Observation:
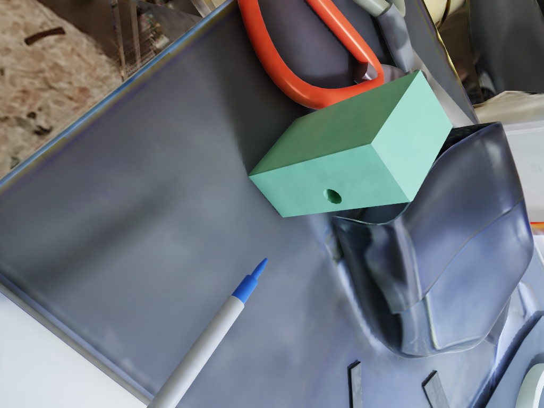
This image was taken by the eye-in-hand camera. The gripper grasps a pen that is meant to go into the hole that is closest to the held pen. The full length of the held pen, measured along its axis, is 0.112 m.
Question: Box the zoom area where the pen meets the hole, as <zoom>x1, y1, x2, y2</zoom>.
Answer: <zoom>160, 140, 400, 380</zoom>
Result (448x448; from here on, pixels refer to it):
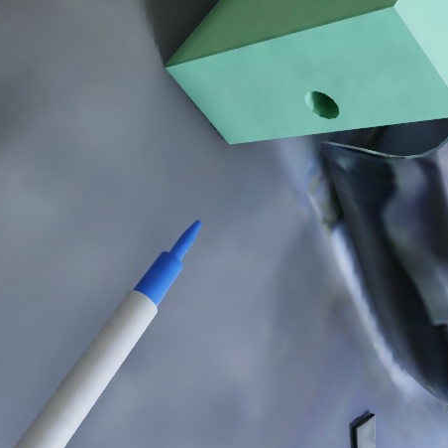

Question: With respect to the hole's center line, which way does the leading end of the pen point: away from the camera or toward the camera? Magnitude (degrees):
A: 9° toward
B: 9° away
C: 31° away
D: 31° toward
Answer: B

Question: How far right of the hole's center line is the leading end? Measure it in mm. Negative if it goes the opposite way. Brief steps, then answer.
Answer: Leading end at [198, 222], hole at [322, 105]
Gap along the axis ≈ 33.6 mm
Pushed straight in, it lands at [293, 88]
Its miss has a component of 32.9 px left
Scale that way ≈ 5.3 px/mm
Offset = 32.9 / 5.3 = 6.2 mm
Answer: -6.2
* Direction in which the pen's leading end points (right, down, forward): [0.49, -0.62, 0.62]
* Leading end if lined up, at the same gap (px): [229, 242]
